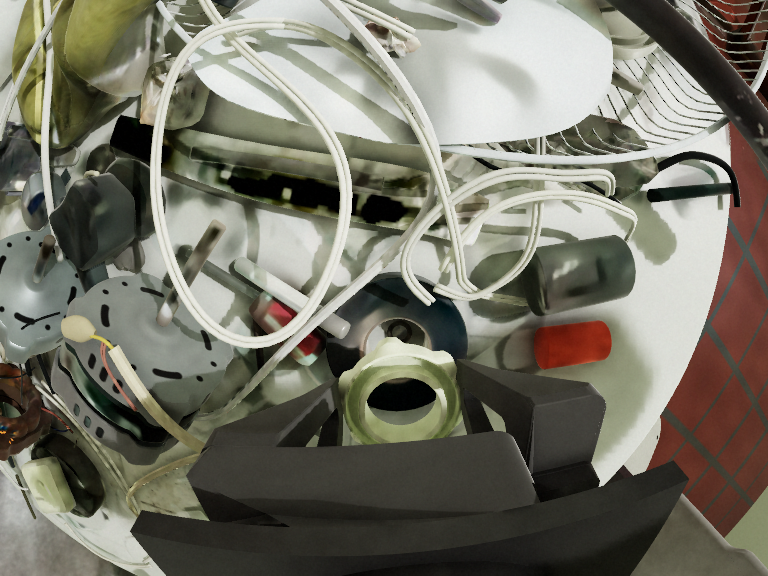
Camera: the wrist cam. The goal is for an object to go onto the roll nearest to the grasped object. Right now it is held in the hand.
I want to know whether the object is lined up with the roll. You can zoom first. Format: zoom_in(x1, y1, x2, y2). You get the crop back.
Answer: zoom_in(290, 276, 590, 576)
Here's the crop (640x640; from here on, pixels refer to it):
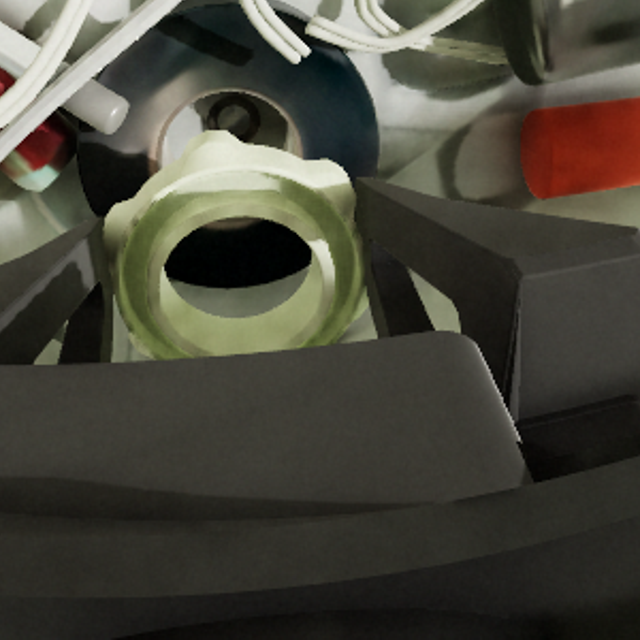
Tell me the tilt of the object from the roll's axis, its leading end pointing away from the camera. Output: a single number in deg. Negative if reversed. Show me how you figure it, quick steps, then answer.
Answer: Leading end at [237, 254]
10 mm back along its center line: [239, 278]
If it were straight, that would be at [239, 278]
The difference has a component of 0.2 px further from the camera
At about 4.51 px/mm, that's 0.2 / 4.51 = 0.0 mm
Its back end leans asin(0.0 / 10) = 0° that way
=> 0
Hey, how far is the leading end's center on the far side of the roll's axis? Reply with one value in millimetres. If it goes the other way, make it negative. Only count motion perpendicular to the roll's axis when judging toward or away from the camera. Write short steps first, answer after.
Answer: Leading end at [237, 254], roll at [229, 156]
Gap along the axis ≈ 42.8 mm
Pushed straight on, it lands at [230, 176]
Its miss has a component of 19.8 px further from the camera
Scale that way ≈ 3.7 px/mm
Offset = 19.8 / 3.7 = 5.4 mm
=> +5.4
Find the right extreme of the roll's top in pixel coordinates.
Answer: [382, 140]
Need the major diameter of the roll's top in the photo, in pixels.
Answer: 306 px
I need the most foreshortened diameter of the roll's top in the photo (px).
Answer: 283 px
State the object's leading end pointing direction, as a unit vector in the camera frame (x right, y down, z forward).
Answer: [0.00, -0.20, 0.98]
